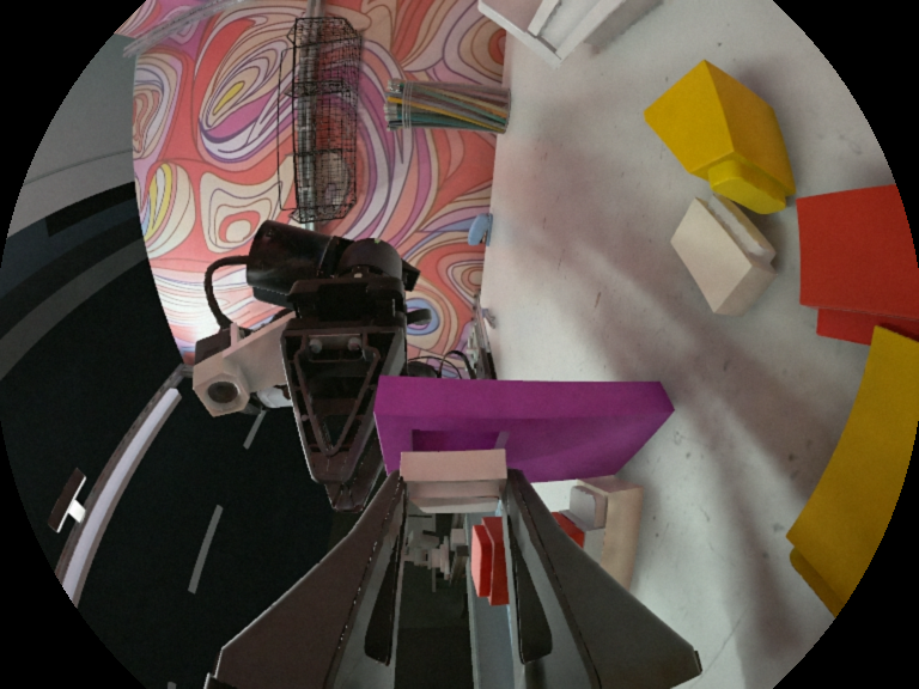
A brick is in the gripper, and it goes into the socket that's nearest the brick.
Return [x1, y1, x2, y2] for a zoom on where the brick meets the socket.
[360, 370, 560, 570]
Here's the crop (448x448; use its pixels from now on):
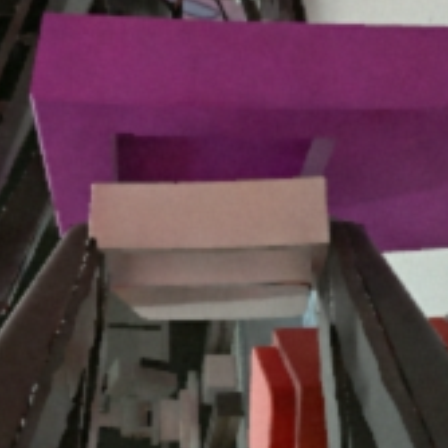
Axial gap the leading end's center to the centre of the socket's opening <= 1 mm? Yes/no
No
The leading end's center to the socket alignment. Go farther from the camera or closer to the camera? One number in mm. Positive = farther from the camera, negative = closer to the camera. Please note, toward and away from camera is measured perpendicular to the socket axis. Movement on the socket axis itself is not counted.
3
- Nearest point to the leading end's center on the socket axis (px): [216, 224]
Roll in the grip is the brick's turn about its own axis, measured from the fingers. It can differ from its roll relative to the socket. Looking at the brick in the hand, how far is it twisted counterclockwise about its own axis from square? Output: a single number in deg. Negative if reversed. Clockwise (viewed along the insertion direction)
6
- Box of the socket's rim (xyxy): [109, 133, 337, 231]
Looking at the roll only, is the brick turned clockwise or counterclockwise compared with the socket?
Counterclockwise
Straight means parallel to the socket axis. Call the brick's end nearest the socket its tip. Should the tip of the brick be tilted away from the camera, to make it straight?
Yes
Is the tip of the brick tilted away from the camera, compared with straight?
No
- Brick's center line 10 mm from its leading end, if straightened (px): [218, 275]
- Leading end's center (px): [216, 216]
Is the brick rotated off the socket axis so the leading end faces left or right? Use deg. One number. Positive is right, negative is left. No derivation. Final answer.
1
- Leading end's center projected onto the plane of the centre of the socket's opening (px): [215, 181]
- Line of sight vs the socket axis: 62 deg
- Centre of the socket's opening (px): [215, 190]
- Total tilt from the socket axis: 8 deg
